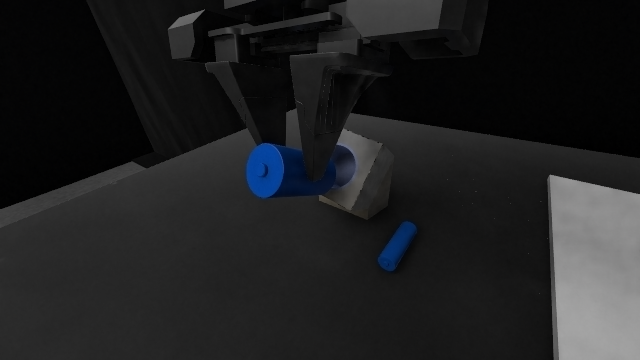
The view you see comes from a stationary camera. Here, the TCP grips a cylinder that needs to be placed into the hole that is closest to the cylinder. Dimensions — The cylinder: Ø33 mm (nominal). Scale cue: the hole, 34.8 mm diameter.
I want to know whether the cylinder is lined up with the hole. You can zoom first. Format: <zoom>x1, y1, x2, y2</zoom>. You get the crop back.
<zoom>240, 100, 400, 260</zoom>
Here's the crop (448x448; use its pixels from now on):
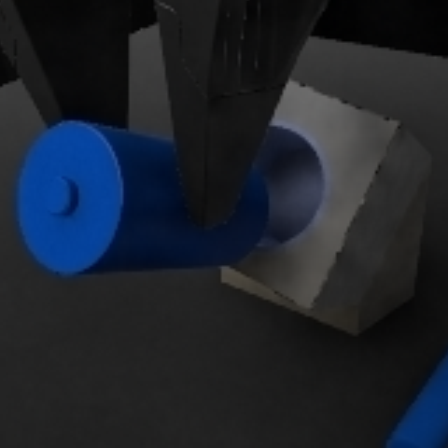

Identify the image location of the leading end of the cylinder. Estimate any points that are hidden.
(220, 208)

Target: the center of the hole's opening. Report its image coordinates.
(265, 185)

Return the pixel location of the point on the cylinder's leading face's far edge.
(176, 195)

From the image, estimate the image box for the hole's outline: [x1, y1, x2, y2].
[211, 126, 324, 246]

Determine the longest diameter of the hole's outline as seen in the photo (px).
121

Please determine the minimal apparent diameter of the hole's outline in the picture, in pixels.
110

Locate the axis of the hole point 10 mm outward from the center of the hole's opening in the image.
(252, 181)

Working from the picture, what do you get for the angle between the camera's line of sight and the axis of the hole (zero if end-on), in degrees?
23

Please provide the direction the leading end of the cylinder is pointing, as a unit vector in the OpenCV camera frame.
[0.57, 0.02, 0.82]

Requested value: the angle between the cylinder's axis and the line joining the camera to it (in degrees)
35

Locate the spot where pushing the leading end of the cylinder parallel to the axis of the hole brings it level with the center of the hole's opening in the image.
(232, 210)

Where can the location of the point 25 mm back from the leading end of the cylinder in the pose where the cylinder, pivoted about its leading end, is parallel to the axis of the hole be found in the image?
(178, 199)

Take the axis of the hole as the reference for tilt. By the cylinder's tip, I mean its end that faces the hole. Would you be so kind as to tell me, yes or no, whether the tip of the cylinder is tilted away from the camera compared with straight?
No

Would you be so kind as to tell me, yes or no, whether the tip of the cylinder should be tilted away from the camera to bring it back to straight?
Yes

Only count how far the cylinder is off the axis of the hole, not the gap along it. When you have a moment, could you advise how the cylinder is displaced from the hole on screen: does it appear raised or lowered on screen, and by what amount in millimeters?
Lowered, 9.5 mm

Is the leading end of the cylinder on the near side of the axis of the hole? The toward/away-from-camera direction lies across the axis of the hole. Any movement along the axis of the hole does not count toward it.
No

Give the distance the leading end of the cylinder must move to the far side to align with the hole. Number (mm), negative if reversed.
-8.3

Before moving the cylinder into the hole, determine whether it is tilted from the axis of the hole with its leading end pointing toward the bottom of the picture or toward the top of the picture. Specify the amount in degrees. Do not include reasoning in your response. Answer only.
5° up

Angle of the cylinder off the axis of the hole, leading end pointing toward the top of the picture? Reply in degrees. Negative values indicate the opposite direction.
5

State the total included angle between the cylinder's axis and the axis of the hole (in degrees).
10
